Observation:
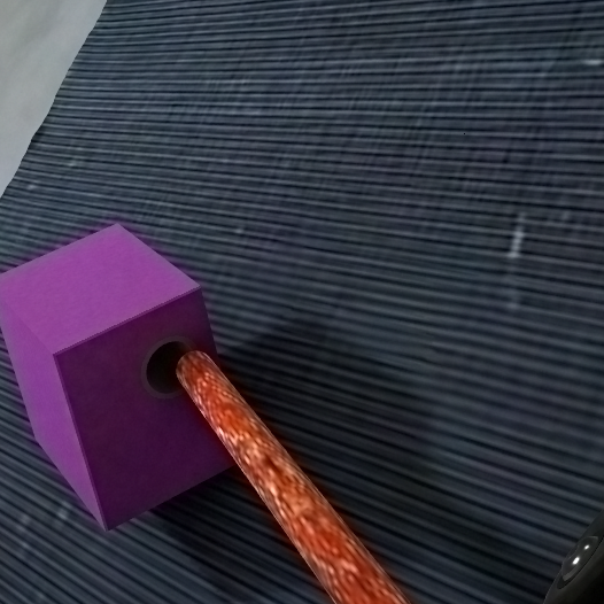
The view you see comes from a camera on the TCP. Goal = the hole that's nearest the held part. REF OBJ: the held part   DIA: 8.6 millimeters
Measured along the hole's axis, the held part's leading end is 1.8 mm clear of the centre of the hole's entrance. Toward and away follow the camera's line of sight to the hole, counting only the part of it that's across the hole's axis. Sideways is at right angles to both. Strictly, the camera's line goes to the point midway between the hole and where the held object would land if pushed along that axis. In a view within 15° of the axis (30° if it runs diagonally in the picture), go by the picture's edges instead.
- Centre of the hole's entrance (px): (171, 367)
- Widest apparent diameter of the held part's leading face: 39 px
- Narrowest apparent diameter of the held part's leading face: 36 px
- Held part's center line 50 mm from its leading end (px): (261, 458)
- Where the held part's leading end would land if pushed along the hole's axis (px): (190, 365)

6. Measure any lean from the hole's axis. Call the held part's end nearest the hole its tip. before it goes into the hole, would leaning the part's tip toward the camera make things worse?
no

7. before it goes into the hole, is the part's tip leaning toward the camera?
no

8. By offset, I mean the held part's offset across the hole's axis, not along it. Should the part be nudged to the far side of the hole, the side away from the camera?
No

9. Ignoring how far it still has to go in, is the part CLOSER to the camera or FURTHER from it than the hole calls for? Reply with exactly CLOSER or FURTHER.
FURTHER
